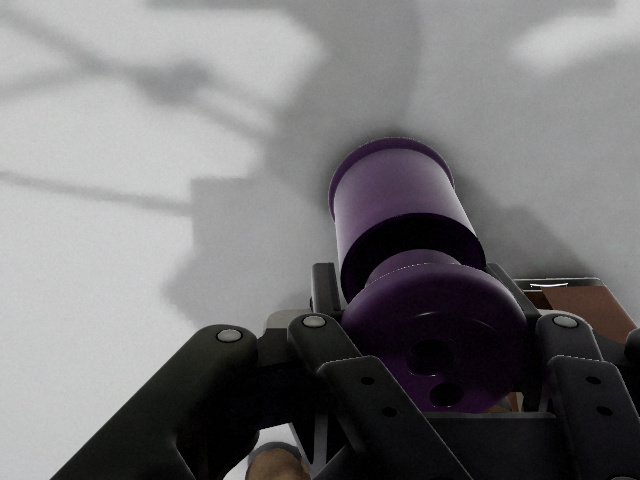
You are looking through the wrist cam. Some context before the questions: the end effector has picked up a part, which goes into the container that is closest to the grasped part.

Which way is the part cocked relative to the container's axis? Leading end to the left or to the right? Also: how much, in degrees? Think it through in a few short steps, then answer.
Leading end at [416, 293]
30 mm back along its center line: [437, 374]
If it were straight, that would be at [438, 372]
The difference has a component of 1.5 px to the left
At about 4.42 px/mm, that's 1.5 / 4.42 = 0.3 mm
Its rear end leans asin(0.3 / 30) = 1° that way, so its leading end points to the right
Answer: Right, 1°
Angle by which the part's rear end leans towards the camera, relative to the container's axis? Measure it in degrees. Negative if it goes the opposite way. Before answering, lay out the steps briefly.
If it were straight, the part would be seen about 38° from end-on
It's seen about 39° from end-on
Its rear end leans 39 - 38 = 1° further from the camera, so its leading end points nearer to the camera
Answer: -1
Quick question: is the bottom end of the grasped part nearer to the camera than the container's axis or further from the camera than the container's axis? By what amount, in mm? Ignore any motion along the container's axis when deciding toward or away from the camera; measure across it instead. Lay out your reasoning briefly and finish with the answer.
Leading end at [416, 293], container at [413, 276]
Gap along the axis ≈ 11.5 mm
Pushed straight in, it lands at [410, 269]
Its miss has a component of 7.3 px nearer to the camera
Scale that way ≈ 2.79 px/mm
Offset = 7.3 / 2.79 = 2.6 mm
Answer: Nearer, 2.6 mm
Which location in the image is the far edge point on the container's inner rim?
[427, 326]
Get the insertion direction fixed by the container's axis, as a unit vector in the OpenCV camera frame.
[-0.02, -0.52, 0.86]
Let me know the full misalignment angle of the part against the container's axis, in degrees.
1°
